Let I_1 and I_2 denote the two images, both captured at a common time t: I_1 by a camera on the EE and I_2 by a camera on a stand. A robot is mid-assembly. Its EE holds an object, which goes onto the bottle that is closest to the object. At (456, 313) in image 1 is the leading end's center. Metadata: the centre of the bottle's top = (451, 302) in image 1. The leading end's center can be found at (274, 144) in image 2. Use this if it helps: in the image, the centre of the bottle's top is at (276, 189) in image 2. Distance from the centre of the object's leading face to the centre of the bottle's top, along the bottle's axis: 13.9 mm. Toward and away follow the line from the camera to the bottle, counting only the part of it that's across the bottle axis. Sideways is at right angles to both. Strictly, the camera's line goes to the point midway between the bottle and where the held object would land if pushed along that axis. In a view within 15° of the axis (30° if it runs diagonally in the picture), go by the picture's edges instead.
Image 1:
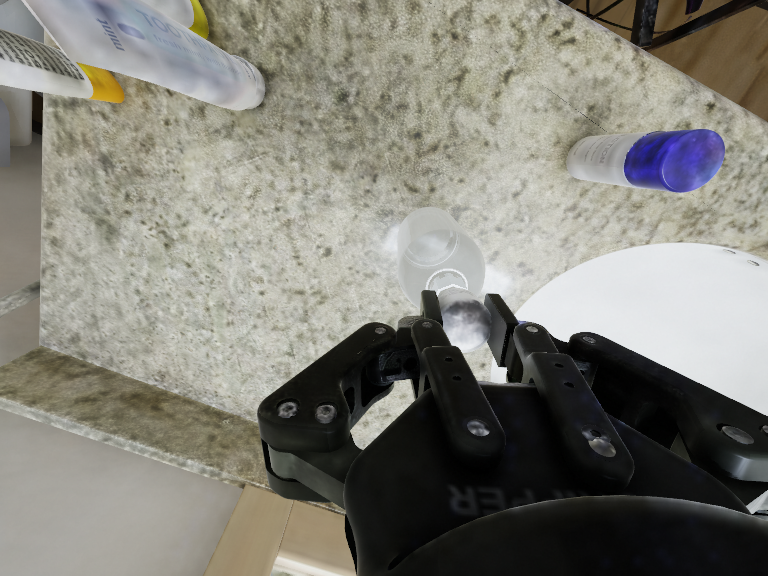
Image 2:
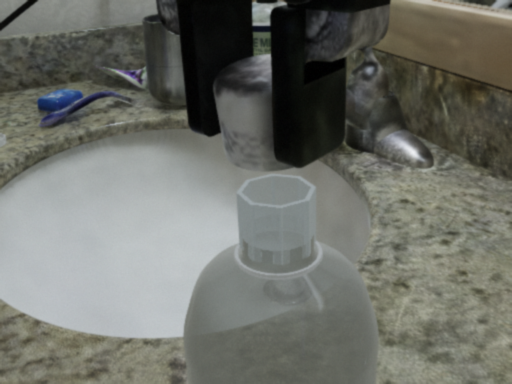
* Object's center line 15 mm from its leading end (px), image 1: (461, 322)
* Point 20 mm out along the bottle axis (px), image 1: (457, 318)
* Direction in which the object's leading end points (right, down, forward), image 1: [0.06, -0.24, 0.97]
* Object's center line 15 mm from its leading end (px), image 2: (268, 95)
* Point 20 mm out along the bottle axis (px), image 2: (274, 124)
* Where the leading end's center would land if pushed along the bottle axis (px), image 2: (276, 188)
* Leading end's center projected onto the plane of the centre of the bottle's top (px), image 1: (452, 302)
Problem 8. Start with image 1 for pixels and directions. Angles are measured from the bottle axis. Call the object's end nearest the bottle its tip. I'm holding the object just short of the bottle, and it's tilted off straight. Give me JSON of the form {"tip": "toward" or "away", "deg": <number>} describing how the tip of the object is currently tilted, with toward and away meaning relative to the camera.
{"tip": "away", "deg": 8.0}
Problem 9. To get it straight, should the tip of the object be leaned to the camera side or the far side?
Lean it 8.0° to the camera side.
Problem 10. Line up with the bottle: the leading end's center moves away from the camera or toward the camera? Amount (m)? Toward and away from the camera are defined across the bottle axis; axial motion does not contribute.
Toward, 0.0003 m
